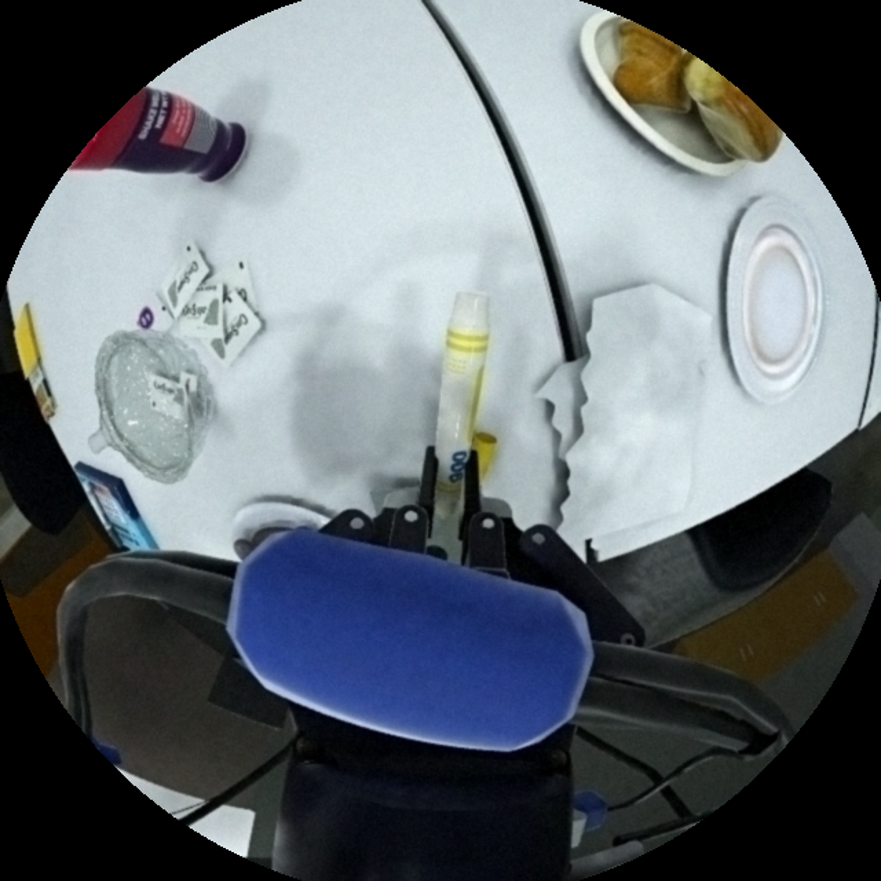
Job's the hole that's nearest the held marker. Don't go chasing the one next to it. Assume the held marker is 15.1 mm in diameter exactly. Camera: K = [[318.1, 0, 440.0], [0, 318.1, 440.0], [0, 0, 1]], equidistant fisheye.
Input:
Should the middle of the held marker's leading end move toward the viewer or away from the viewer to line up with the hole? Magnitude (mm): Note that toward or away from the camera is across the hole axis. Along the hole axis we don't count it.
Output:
toward, 0.5 mm

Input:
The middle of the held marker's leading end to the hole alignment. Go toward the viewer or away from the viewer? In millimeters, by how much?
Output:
toward, 0.5 mm

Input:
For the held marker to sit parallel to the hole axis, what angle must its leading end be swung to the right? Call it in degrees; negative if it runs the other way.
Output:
-4

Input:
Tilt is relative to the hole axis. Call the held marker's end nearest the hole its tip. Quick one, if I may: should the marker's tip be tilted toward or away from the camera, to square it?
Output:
Toward

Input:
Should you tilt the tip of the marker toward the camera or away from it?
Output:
toward

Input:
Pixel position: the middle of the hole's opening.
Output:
[434, 555]

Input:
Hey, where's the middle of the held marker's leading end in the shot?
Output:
[443, 517]

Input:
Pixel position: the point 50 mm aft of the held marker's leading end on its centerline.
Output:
[454, 440]

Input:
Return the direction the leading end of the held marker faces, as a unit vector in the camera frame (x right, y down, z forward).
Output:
[-0.08, 0.81, 0.59]

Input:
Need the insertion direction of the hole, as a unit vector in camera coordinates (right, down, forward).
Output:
[-0.17, 0.85, 0.50]

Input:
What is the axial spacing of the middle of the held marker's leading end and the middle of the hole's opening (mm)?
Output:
31.6 mm

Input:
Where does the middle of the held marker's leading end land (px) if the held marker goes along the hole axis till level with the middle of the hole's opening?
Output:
[433, 554]
